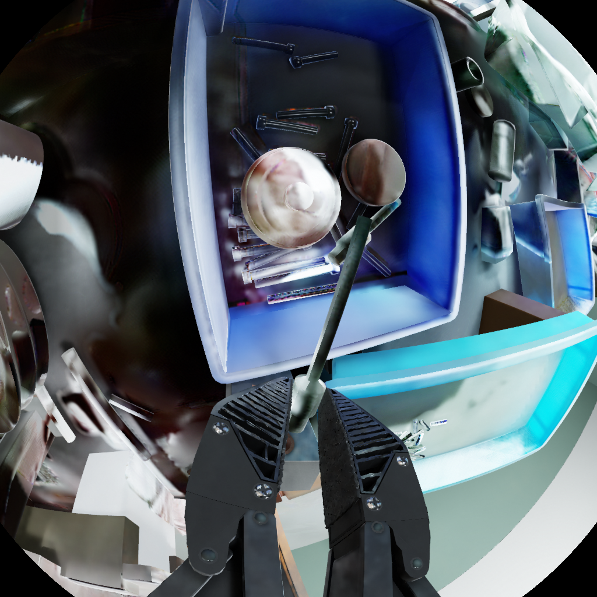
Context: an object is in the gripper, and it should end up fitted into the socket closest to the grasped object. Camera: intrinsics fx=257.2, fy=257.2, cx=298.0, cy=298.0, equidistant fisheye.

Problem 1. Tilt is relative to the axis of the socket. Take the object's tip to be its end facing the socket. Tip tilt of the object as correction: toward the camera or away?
As correction, the tip should be tilted 2° toward the camera.
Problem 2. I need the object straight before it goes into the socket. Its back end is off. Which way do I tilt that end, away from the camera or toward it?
Away from the camera.
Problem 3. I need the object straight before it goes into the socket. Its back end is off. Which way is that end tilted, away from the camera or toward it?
Toward the camera.
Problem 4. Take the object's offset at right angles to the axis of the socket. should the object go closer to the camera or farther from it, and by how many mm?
closer to the camera, 7.7 mm
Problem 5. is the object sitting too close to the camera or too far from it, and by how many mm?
too far from the camera, 7.7 mm
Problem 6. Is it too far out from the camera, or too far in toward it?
Too far out from the camera, 7.7 mm.
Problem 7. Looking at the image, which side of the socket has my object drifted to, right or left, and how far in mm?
Right, 7.9 mm
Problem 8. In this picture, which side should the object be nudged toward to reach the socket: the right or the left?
It should be nudged toward the left.
